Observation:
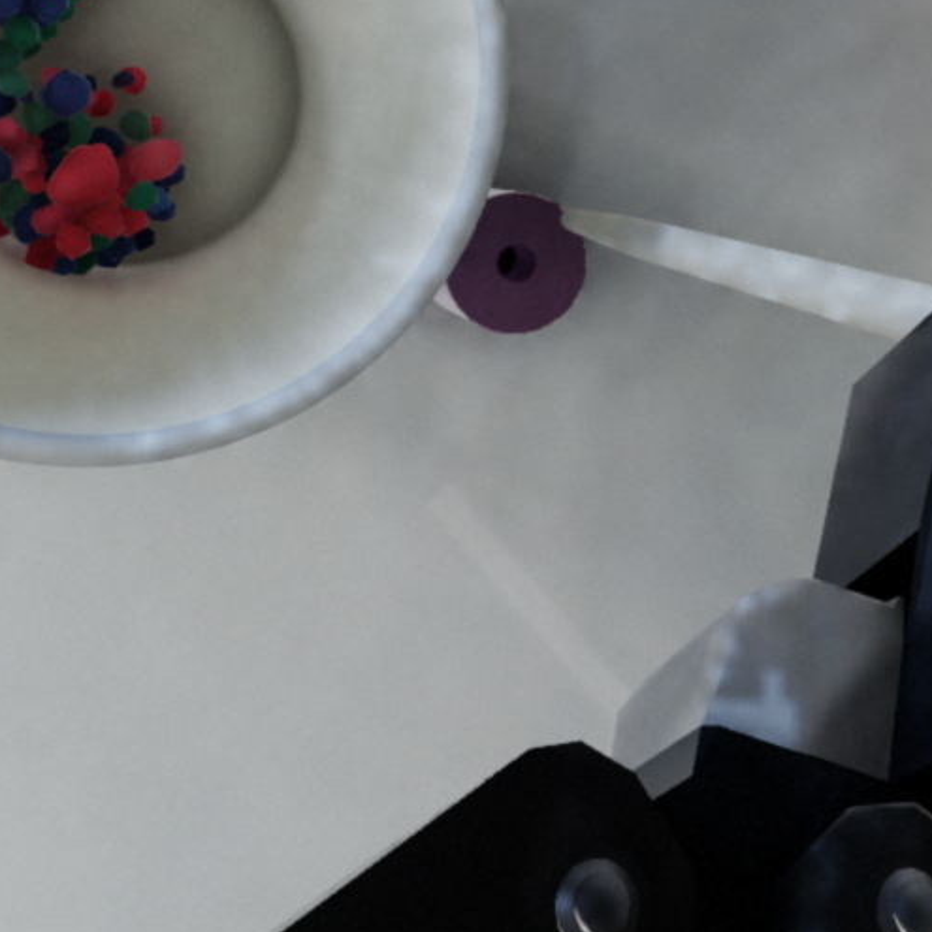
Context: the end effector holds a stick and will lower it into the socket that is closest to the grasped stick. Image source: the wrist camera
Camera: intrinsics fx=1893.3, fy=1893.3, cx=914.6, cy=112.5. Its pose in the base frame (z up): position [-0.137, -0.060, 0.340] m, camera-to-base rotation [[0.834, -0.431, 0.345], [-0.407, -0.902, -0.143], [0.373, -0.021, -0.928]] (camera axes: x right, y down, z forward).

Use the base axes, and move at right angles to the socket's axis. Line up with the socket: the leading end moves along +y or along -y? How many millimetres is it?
-y, 3.2 mm
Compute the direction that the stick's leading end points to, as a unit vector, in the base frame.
[0.02, 0.02, -1.00]
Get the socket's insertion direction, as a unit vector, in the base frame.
[0.00, 0.00, -1.00]
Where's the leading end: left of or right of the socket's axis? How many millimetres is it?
right, 7.2 mm
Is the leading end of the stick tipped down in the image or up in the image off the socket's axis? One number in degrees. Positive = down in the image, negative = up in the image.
-1
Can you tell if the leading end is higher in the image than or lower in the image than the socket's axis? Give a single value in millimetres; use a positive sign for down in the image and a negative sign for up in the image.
-7.1
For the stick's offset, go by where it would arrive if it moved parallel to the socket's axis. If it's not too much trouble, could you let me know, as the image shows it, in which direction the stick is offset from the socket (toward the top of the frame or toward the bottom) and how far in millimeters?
Toward the top of the frame, 7.1 mm
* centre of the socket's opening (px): (516, 263)
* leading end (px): (570, 219)
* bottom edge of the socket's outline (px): (516, 282)
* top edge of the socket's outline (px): (516, 243)
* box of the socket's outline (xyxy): [497, 244, 536, 282]
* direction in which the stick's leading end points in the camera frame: [-0.37, 0.00, 0.93]
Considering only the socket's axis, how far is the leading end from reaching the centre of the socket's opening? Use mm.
Can't tell exactly from nearly end-on: roughly 0 to 26 mm. A look from the side would settle it.
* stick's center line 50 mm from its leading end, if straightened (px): (647, 230)
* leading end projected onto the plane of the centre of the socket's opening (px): (562, 217)
